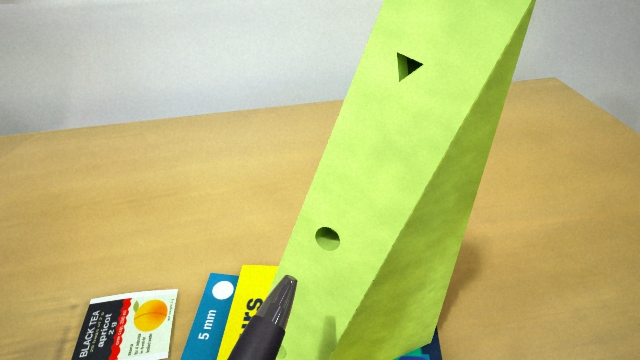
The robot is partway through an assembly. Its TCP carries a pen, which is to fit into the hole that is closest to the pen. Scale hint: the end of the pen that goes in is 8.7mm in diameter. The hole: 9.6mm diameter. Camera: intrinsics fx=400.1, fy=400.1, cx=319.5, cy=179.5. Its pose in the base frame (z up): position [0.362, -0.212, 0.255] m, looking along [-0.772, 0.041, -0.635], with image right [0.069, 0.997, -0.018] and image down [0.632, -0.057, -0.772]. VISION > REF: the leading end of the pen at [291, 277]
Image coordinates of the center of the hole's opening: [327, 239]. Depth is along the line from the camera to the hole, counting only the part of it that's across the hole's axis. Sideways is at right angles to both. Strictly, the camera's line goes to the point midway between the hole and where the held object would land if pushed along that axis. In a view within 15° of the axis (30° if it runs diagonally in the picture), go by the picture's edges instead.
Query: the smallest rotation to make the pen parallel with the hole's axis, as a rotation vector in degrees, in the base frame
[-14, -26, 0]
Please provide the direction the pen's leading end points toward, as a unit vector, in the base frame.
[-0.86, 0.46, 0.22]
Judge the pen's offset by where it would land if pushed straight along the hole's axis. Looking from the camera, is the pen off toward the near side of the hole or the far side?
Near side
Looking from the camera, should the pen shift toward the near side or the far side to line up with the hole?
Far side
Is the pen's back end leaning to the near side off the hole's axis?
no
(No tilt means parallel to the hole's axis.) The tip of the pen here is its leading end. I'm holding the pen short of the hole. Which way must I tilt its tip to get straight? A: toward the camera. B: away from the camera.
B
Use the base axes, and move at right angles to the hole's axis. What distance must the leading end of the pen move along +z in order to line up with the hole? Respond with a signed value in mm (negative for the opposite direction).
-5
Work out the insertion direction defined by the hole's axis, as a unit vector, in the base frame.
[-0.85, 0.45, -0.28]
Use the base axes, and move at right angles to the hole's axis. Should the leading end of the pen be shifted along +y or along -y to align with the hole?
-y
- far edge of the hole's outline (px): [320, 247]
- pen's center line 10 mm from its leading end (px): [275, 310]
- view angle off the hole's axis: 37 degrees
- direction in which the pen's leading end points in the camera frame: [0.39, -0.74, 0.54]
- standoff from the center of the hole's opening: 32 mm
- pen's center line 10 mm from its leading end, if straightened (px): [274, 298]
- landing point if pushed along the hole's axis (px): [333, 226]
